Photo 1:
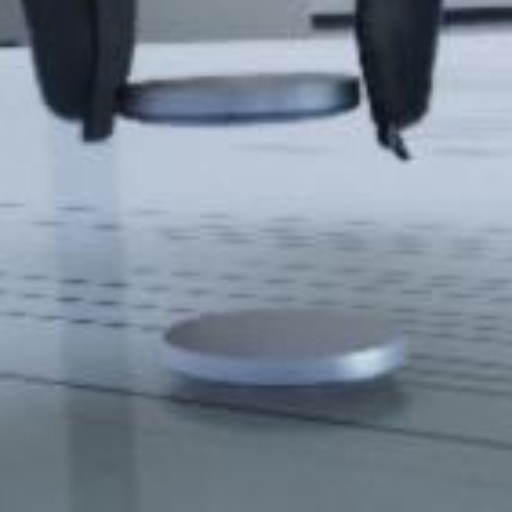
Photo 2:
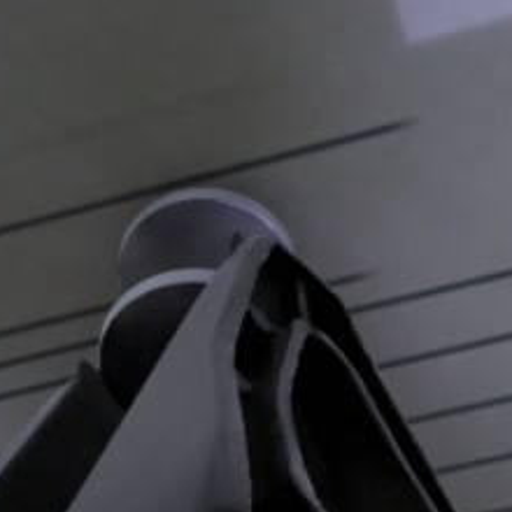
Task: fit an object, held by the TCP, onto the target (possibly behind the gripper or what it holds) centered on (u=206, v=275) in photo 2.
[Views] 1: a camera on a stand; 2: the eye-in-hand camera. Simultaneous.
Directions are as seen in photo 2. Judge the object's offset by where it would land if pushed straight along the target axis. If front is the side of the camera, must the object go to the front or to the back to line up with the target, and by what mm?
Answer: To the back, 3.2 mm.

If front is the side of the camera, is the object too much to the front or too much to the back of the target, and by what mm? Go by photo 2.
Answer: Too much to the front, 3.2 mm.
